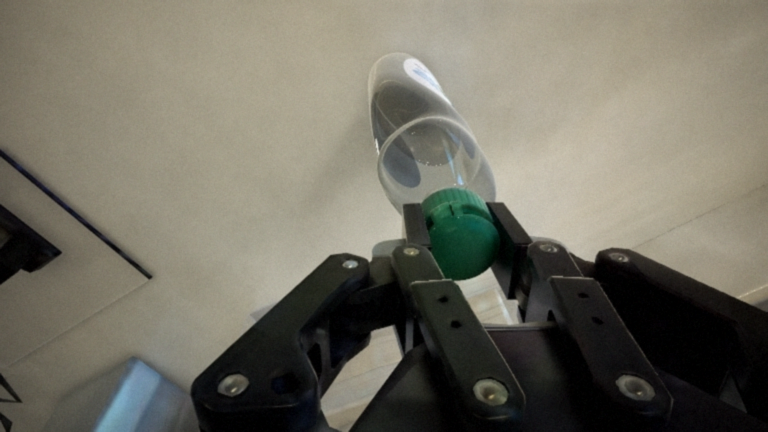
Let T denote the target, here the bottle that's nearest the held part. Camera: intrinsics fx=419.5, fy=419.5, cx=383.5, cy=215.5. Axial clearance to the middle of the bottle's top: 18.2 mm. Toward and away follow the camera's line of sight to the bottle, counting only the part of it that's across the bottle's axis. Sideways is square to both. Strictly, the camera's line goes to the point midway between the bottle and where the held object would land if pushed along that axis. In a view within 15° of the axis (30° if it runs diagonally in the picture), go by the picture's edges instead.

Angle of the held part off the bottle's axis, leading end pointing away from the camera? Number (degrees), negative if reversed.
-1
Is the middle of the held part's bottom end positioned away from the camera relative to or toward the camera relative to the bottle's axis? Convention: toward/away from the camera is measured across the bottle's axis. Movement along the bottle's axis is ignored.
toward
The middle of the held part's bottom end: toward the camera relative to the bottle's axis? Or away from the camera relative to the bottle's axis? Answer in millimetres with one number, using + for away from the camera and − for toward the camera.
-5.1
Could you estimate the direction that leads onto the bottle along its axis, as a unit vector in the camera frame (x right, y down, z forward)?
[-0.03, -0.50, 0.87]
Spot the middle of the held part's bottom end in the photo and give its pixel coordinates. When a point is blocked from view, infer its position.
(451, 220)
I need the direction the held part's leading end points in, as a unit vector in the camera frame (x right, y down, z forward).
[-0.04, -0.51, 0.86]
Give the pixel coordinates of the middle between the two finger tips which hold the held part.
(449, 225)
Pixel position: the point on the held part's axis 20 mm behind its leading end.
(460, 249)
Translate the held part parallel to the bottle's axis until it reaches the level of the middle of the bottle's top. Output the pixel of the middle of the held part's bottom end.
(444, 199)
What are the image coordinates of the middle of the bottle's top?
(446, 208)
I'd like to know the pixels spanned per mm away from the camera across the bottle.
1.9
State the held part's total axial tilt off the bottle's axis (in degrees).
1°
